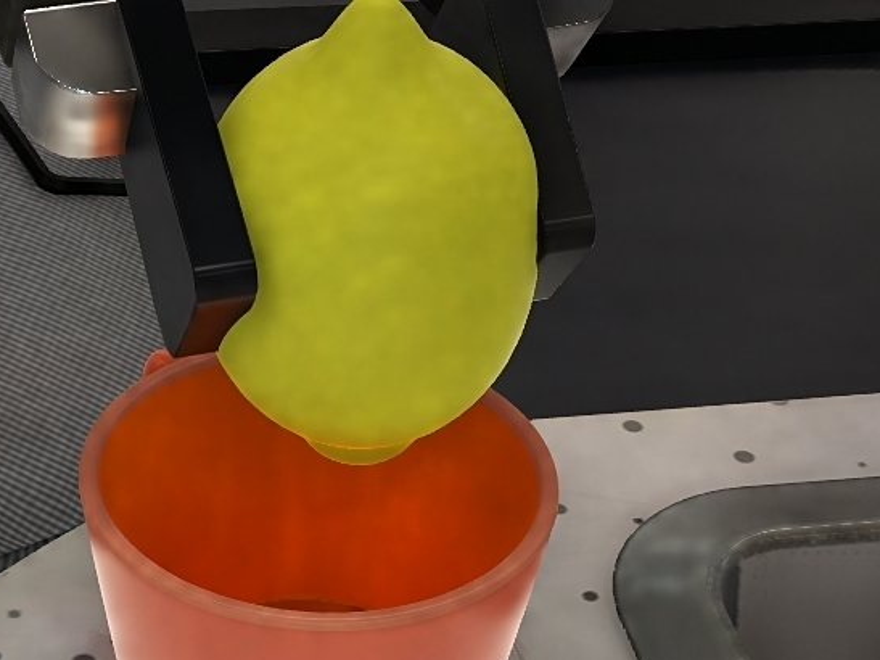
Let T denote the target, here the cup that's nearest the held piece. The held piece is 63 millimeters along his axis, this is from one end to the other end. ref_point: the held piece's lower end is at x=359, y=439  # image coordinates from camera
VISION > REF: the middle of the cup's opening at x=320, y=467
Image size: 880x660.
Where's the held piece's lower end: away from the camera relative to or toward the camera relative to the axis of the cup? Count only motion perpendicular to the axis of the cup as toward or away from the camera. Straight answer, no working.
Away

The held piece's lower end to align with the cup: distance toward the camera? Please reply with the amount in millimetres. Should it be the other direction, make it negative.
5.7

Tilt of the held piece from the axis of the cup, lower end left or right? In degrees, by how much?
1 deg right

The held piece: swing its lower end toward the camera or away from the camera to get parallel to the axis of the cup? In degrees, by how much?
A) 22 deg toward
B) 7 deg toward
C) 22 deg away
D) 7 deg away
B

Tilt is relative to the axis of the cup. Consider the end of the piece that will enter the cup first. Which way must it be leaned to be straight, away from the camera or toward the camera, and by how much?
Toward the camera, 7°

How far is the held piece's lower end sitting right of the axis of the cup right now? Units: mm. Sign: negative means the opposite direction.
4.5

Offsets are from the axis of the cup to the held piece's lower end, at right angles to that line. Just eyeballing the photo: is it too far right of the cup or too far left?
It's too far right.

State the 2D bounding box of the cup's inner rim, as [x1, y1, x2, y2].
[98, 345, 541, 610]

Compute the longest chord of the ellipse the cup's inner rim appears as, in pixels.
443

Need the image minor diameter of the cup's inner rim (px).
263

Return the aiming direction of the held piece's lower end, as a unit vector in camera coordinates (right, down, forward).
[-0.03, 0.73, 0.68]

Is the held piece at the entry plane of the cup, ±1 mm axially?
Yes

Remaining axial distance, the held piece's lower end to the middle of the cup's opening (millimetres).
0.4 mm

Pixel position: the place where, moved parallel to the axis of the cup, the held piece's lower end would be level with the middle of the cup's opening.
x=358, y=442

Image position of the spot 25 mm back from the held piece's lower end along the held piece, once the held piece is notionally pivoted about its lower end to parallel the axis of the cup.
x=370, y=265

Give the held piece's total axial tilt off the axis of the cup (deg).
7
